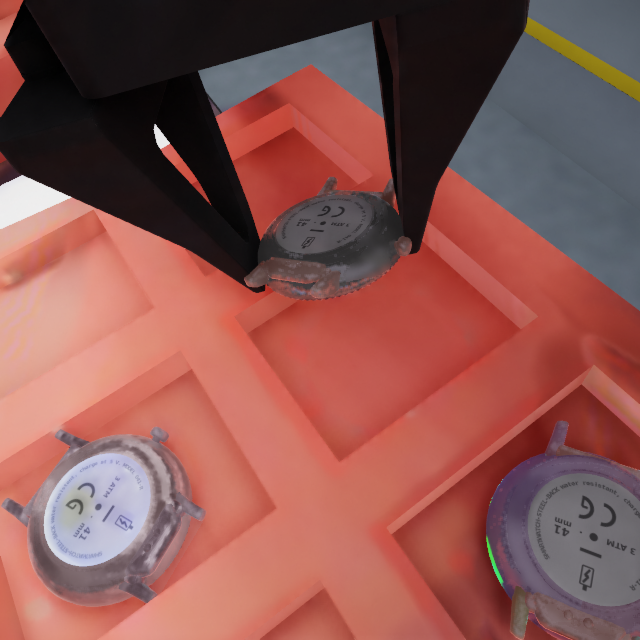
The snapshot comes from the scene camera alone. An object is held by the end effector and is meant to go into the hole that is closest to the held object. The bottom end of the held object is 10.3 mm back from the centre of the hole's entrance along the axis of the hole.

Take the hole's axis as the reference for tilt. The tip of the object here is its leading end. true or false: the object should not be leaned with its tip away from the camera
false
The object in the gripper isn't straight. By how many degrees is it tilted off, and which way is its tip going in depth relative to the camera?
15°, tip toward the camera
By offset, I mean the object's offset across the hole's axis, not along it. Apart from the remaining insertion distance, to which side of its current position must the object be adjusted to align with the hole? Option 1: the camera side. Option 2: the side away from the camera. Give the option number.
1
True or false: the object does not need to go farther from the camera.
True
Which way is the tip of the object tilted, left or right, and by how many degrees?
Right, 7 degrees
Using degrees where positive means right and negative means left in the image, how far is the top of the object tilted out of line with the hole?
-7°
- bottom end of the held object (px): (332, 254)
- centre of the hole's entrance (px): (379, 316)
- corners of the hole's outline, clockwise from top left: (231, 316), (409, 205), (540, 316), (339, 463)
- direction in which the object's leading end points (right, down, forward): [0.26, 0.71, 0.66]
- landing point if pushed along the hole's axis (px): (336, 275)
